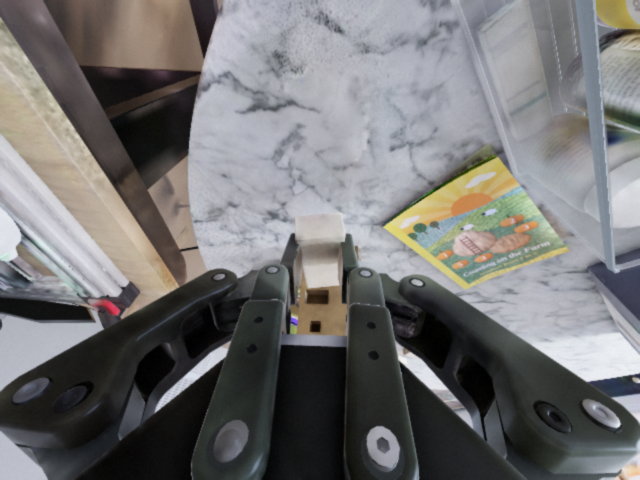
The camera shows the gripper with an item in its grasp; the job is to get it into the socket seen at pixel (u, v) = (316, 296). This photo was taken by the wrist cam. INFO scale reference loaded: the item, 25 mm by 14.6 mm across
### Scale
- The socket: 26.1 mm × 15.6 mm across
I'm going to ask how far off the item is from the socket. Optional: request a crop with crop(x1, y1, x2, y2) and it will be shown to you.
crop(270, 210, 400, 340)
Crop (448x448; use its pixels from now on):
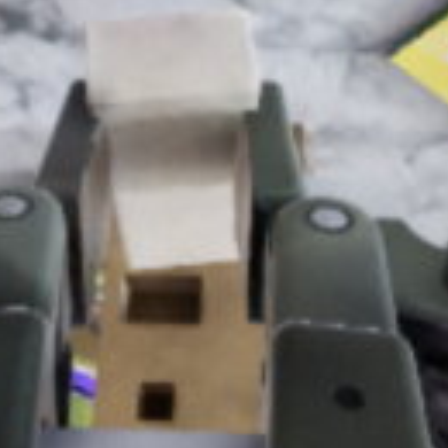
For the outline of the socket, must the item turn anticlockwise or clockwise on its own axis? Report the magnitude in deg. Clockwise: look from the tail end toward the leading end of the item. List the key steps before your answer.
Across its leading end, its midline runs from (126,240) to (236,229)
Matched to the socket, that would run from (127,233) to (236,236)
So it's rolled about 8° anticlockwise
=> clockwise, 8°
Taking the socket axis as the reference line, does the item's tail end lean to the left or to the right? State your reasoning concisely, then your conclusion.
Leading end at (181,235)
50 mm back along its center line: (174,133)
If it were straight, that would be at (165,135)
The difference has a component of 9.1 px to the right
At about 5.75 px/mm, that's 9.1 / 5.75 = 1.6 mm
Its tail end leans asin(1.6 / 50) = 2° that way, so its leading end points to the left
=> right
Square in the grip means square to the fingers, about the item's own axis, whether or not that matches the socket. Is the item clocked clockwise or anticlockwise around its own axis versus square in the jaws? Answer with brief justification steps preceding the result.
Across its leading end, its midline runs from (126,240) to (236,229)
Square in the fingers, that would run from (127,233) to (236,236)
So it's rolled about 7° anticlockwise
=> anticlockwise
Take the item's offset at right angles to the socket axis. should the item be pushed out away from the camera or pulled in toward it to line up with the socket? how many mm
pushed out away from the camera, 10.0 mm
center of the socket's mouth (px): (161,299)
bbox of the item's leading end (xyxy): [125, 200, 240, 271]
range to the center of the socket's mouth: 26.5 cm
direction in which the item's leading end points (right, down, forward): [0.03, 0.49, 0.87]
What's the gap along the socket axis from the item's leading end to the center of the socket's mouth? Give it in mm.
Can't tell exactly at this size: about 67 to 94 mm. A closer look would settle it.
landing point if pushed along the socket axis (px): (195,323)
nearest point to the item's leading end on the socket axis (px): (134,204)
